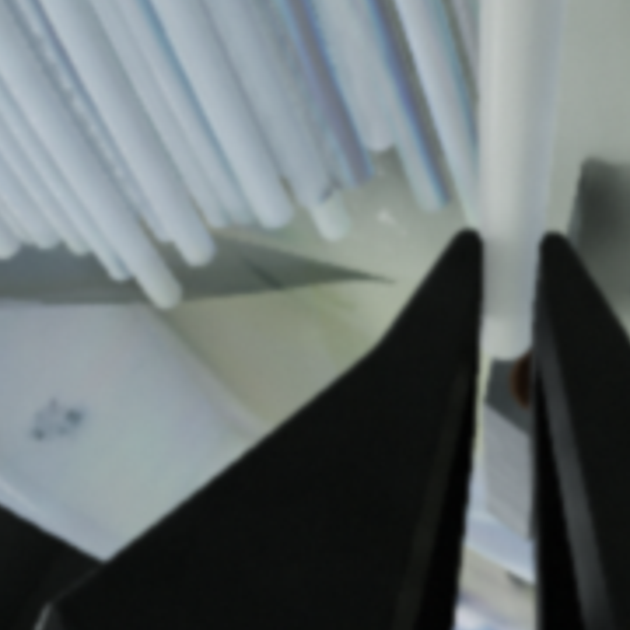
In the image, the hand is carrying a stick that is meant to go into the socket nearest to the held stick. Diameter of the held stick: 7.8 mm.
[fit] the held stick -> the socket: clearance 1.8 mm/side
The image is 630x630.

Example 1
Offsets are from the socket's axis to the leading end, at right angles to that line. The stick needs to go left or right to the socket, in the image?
Right
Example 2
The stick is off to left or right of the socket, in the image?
Left
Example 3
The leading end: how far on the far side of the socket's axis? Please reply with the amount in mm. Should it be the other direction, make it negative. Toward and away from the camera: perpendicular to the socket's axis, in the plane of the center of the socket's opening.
-5.9
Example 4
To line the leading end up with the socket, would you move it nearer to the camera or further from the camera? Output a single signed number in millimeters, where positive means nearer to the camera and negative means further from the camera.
-5.9
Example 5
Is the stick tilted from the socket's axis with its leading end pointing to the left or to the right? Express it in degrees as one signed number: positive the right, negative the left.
-0.9
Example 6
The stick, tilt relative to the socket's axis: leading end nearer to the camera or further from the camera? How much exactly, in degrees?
0.1° further
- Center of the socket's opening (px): (547,381)
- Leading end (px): (505,336)
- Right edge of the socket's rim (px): (582,383)
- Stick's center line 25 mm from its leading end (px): (510,238)
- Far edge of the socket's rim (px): (549,350)
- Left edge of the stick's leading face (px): (477,334)
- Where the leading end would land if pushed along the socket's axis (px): (504,410)
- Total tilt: 0.9°
